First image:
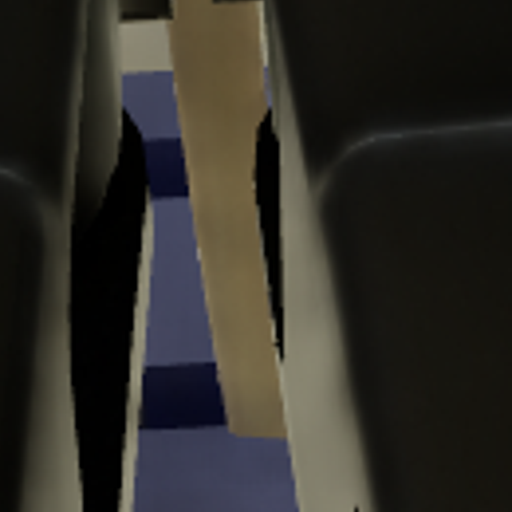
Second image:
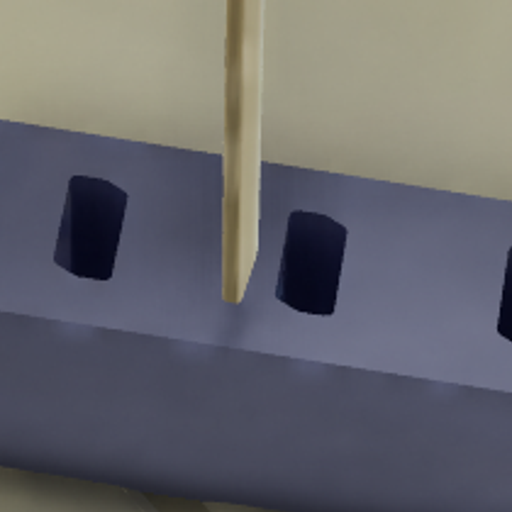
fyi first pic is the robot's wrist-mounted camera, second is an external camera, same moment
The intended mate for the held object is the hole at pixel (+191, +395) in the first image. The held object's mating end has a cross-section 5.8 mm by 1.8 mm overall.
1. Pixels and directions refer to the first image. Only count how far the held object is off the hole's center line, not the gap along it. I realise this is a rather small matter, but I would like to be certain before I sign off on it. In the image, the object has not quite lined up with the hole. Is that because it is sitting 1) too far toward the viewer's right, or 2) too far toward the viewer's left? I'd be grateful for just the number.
1

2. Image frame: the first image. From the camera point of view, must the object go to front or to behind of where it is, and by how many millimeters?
To behind, 4.7 mm

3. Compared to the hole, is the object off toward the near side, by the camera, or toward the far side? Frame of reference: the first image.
Toward the near side, 4.7 mm.

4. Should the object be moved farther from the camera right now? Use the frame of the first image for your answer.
Yes

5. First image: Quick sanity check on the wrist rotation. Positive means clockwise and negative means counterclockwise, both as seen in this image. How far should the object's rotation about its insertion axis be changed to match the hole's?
-7°

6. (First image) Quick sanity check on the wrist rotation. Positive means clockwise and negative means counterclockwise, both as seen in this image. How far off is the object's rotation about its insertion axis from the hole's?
7°
